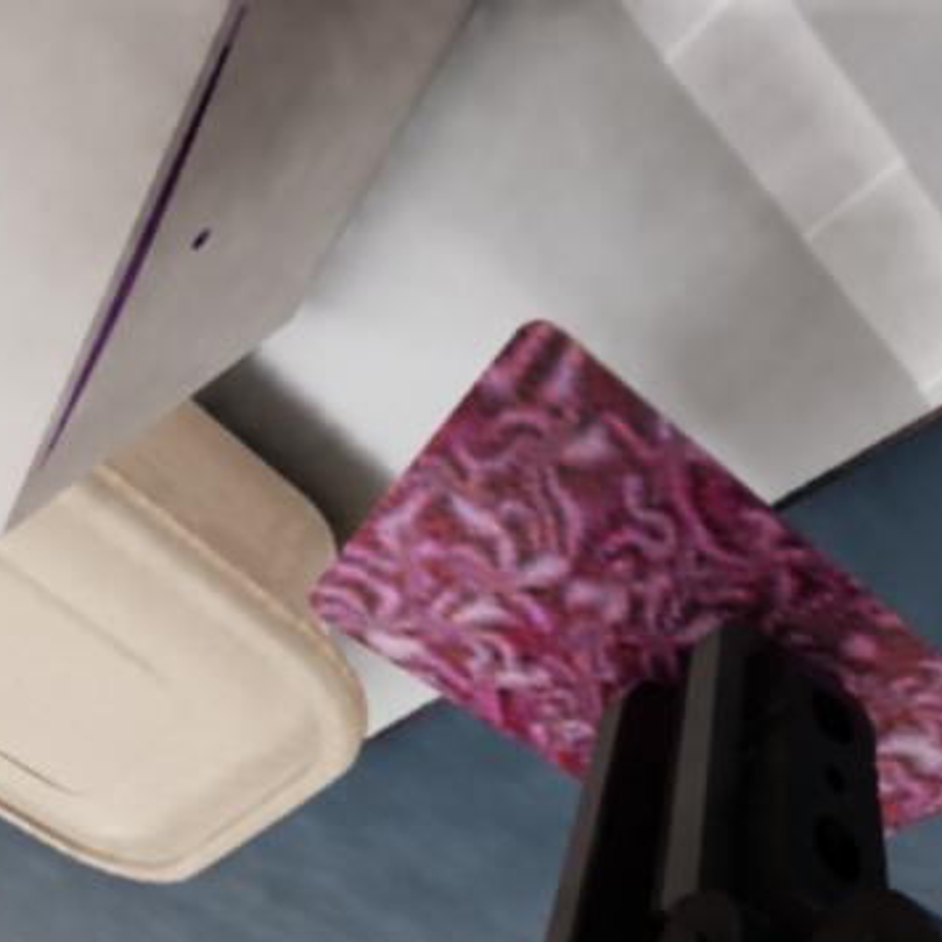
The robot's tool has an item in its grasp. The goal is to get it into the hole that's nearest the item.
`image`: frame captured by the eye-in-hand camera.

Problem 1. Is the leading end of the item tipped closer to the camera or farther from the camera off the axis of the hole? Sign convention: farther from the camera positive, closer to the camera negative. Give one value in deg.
0
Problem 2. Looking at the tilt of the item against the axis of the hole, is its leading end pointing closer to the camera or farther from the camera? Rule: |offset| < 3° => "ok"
ok
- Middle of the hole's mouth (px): (130, 275)
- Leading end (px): (403, 472)
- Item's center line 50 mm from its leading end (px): (716, 697)
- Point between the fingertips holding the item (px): (720, 738)
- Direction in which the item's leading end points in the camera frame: [-0.76, -0.59, -0.29]
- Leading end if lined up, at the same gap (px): (403, 472)
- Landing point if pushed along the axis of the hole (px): (135, 279)
